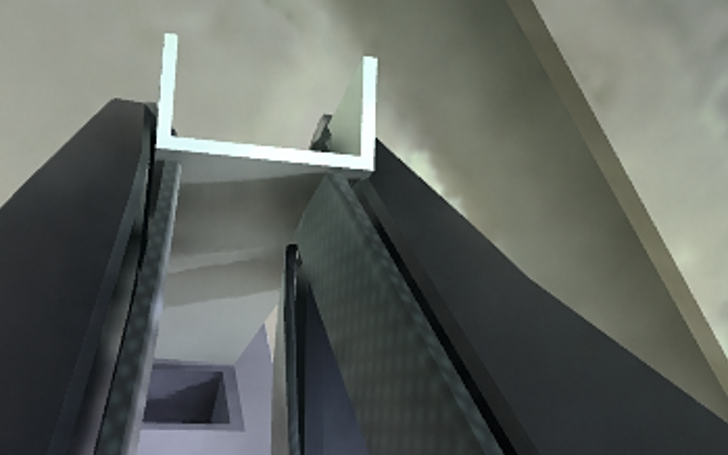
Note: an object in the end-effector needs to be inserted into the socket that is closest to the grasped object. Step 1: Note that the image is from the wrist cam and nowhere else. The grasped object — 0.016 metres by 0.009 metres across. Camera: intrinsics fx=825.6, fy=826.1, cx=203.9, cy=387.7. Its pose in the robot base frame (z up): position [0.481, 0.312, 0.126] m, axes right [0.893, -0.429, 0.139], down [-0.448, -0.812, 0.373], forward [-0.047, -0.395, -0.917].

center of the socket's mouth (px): (170, 395)
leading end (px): (186, 333)
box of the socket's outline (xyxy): [112, 368, 230, 424]
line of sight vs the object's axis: 14°
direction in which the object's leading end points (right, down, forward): [-0.10, 0.16, 0.98]
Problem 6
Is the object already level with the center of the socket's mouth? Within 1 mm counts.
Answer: no
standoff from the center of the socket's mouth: 8 mm
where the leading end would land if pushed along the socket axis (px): (180, 366)
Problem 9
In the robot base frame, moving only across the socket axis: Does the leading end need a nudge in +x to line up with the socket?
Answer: no
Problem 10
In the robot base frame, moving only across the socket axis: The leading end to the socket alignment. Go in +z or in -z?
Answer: +z
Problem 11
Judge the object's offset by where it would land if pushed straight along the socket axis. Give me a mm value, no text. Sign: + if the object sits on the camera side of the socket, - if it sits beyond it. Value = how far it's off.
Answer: -7
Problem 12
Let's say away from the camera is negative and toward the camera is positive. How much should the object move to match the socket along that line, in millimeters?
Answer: +7 mm
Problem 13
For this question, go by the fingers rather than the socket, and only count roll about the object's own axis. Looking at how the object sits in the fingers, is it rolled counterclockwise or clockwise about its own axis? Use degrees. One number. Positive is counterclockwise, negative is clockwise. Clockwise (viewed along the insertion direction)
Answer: 2
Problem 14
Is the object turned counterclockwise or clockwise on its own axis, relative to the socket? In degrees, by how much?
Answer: 5° clockwise
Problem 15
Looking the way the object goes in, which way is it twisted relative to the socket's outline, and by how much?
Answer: Clockwise, 5°
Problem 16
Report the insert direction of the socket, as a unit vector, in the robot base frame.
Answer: [-0.47, -0.77, -0.44]
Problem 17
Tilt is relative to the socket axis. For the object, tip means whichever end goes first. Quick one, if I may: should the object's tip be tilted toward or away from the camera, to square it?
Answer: Toward
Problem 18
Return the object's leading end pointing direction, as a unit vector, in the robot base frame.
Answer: [-0.21, -0.48, -0.85]
